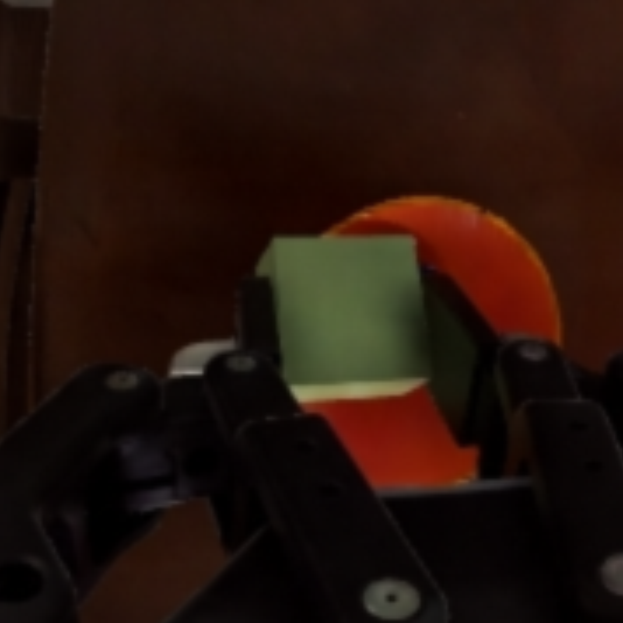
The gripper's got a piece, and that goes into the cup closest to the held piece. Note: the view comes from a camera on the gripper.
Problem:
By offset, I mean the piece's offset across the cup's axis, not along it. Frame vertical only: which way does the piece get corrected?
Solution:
Toward the bottom
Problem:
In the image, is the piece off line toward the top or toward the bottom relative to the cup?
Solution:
Toward the top
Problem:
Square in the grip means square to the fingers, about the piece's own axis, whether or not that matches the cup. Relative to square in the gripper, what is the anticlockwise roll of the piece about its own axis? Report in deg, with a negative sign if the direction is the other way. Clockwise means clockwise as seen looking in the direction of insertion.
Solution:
4
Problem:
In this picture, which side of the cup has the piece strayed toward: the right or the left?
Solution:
It has strayed toward the left.
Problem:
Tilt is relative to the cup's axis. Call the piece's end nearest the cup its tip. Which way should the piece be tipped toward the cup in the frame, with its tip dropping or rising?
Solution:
rising
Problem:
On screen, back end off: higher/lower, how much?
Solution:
Higher, 26°
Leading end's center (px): [329, 331]
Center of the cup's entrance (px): [419, 351]
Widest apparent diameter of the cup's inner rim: 295 px
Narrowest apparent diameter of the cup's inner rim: 273 px
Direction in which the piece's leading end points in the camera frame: [-0.16, 0.43, 0.89]
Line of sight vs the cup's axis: 19 degrees
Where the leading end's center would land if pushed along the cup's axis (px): [323, 321]
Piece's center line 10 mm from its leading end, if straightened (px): [334, 341]
